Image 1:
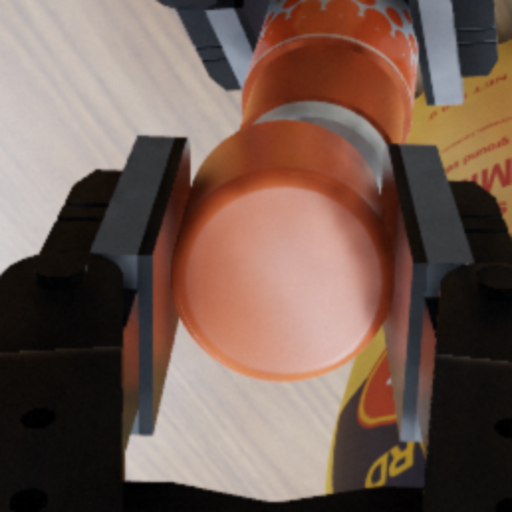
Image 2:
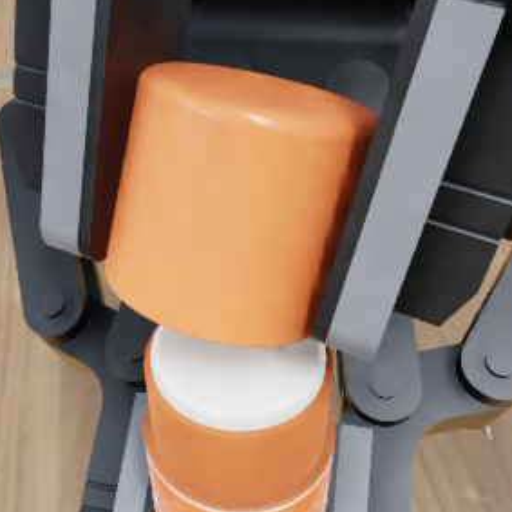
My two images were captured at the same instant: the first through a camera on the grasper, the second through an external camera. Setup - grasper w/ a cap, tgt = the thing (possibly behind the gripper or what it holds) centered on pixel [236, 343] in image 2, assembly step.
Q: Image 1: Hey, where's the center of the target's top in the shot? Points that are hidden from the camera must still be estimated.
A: [312, 175]
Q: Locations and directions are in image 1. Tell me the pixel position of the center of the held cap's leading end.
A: [284, 214]
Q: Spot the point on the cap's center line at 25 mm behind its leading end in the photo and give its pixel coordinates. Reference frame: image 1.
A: [283, 282]
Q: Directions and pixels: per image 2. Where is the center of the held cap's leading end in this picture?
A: [214, 285]
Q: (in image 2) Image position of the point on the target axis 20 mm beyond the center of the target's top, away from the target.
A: [233, 222]
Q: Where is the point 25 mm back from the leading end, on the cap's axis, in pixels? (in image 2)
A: [263, 85]
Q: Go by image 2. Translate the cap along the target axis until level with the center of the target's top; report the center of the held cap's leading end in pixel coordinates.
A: [217, 338]
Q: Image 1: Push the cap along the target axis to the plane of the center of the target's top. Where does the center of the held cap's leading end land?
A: [294, 173]
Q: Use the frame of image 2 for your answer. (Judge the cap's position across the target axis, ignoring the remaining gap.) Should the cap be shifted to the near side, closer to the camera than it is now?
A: Yes
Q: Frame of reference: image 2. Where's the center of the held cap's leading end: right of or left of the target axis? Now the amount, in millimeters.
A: Left, 2.5 mm
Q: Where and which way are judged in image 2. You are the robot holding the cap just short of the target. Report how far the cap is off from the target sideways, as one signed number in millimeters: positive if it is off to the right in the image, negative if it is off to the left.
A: -2.5 mm
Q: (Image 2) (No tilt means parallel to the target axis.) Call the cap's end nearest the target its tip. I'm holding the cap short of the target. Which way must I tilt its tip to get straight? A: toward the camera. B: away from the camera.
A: B
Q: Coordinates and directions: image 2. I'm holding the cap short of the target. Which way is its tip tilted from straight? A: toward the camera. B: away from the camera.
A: A
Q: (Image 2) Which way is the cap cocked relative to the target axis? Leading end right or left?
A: Left
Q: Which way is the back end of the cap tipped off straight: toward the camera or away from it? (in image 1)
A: The back end is tipped toward the camera.
